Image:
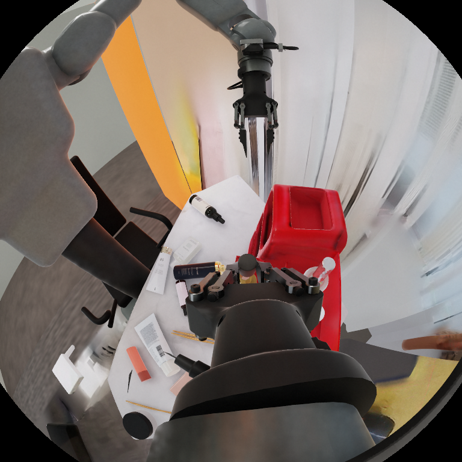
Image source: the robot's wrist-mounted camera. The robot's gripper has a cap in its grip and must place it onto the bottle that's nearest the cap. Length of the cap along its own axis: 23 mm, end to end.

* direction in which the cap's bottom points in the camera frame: [0.05, 0.53, 0.84]
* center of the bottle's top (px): (245, 275)
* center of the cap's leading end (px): (247, 269)
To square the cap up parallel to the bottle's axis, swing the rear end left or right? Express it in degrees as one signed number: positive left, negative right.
4
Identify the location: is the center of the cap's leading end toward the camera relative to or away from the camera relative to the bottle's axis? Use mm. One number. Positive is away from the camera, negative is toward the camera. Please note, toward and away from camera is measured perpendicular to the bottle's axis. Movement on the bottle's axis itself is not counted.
-5.4
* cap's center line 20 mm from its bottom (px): (247, 262)
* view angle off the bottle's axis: 20 degrees
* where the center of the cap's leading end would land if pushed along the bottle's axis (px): (248, 278)
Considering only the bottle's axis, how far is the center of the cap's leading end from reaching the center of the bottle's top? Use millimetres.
Hard to tell from this far: about 17 to 45 mm. A closer look would help.
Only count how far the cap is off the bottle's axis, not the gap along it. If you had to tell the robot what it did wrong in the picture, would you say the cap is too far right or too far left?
I'd say it's too far right.
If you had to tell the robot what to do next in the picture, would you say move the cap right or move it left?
I'd say move it left.
